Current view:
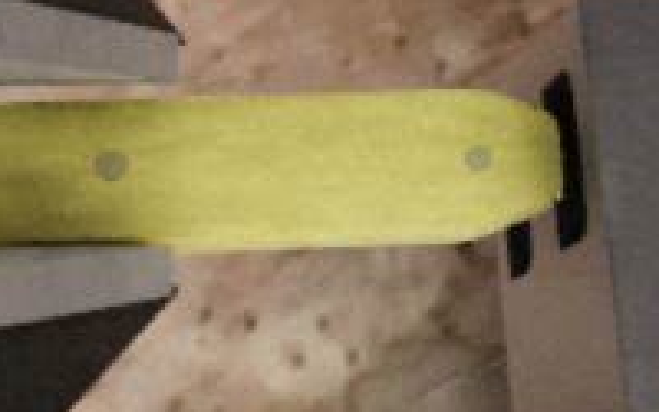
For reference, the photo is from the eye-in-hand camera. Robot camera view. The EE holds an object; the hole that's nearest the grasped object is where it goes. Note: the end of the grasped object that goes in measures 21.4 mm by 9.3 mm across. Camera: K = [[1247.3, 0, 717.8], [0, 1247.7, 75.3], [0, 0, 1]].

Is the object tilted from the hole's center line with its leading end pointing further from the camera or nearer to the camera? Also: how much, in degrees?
Nearer, 2°
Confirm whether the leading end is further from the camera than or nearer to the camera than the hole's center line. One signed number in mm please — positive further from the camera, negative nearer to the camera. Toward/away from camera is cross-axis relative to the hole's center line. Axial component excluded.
0.2
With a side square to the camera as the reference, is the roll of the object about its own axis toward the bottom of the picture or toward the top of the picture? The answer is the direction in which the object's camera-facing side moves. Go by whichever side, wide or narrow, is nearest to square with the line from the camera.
Up
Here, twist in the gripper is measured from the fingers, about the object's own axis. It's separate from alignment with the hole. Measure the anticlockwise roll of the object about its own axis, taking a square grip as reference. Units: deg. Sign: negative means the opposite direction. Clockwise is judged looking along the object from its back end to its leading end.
13
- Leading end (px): [556, 160]
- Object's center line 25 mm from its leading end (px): [387, 165]
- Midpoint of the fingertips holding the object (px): [67, 164]
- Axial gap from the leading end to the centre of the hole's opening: 1.2 mm
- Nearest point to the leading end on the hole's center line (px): [557, 159]
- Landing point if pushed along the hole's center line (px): [564, 160]
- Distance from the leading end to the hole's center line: 0.2 mm
